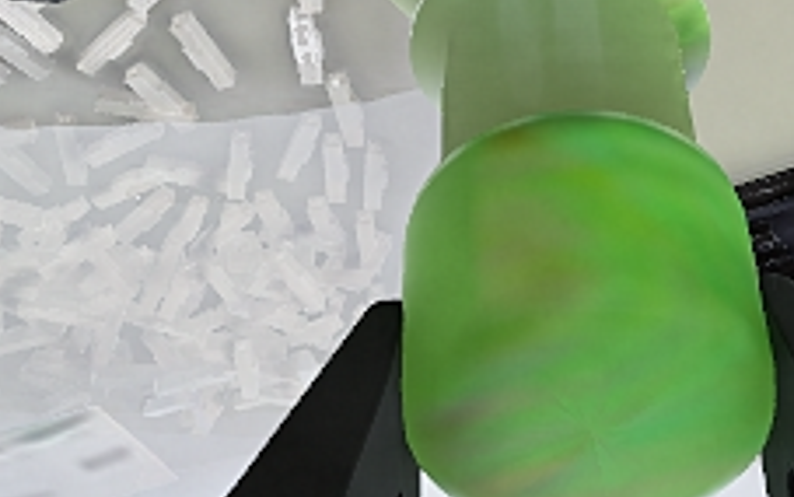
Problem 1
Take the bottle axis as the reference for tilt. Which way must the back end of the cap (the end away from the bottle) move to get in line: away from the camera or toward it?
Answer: Away from the camera
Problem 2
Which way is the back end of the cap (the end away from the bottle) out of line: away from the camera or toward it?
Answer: Toward it
